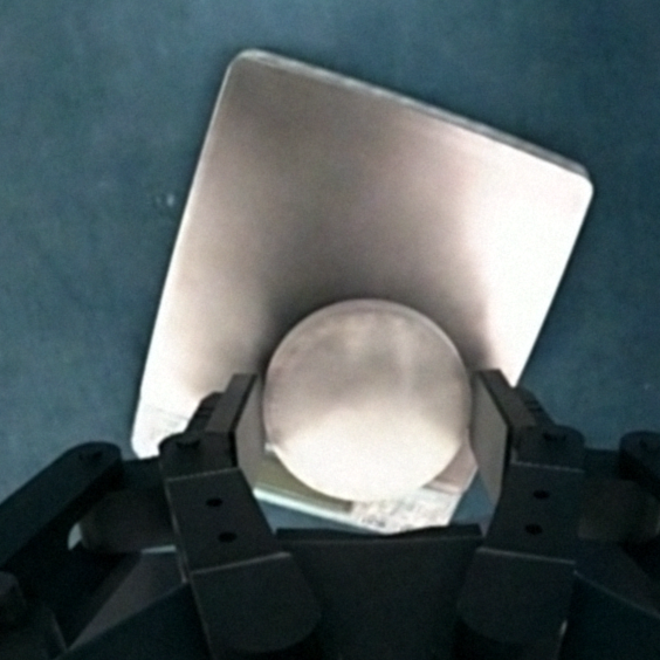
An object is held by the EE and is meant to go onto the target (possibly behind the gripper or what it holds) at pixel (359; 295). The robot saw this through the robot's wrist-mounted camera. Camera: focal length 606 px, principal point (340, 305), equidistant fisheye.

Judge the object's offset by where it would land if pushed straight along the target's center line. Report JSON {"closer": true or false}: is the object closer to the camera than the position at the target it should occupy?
{"closer": false}
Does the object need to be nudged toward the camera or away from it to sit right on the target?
Toward it
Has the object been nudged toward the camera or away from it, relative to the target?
Away from it
